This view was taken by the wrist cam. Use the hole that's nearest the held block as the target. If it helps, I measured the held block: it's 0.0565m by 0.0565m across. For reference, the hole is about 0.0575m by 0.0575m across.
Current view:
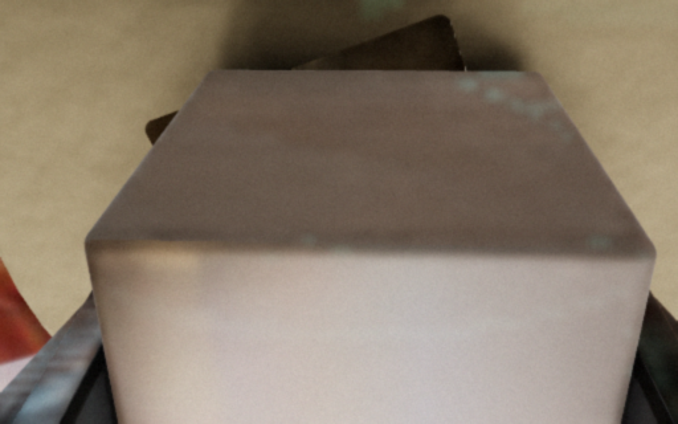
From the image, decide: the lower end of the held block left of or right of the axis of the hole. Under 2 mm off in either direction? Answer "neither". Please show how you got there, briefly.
Leading end at (371, 217), hole at (346, 209)
Gap along the axis ≈ 3.4 mm
Pushed straight in, it lands at (371, 209)
Its miss has a component of 24.9 px right
Scale that way ≈ 5.31 px/mm
Offset = 24.9 / 5.31 = 4.7 mm
Answer: right

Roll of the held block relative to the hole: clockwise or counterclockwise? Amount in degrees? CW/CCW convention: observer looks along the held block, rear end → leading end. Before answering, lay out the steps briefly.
Across its leading end, its midline runs from (219, 215) to (525, 220)
Matched to the hole, that would run from (233, 261) to (521, 170)
So it's rolled about 21° clockwise
Answer: 21° clockwise

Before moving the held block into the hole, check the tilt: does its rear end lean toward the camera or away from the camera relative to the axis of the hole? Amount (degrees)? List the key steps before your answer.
If it were straight, the held block would be seen about 28° from end-on
It's seen about 28° from end-on
Its rear end leans 28 - 28 = 0°
Answer: 0°

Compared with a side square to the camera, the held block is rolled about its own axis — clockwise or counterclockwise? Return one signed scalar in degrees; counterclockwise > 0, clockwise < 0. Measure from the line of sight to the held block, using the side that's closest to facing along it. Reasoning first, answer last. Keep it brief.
Across its leading end, its midline runs from (219, 215) to (525, 220)
Square to the camera, that would run from (219, 212) to (525, 223)
So it's rolled about 1° counterclockwise
Answer: 1

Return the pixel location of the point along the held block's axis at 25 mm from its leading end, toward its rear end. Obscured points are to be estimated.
(368, 293)

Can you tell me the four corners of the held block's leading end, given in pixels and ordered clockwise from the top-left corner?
(205, 67), (543, 68), (511, 345), (231, 338)

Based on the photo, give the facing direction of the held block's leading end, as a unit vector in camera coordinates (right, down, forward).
[0.05, -0.46, 0.89]
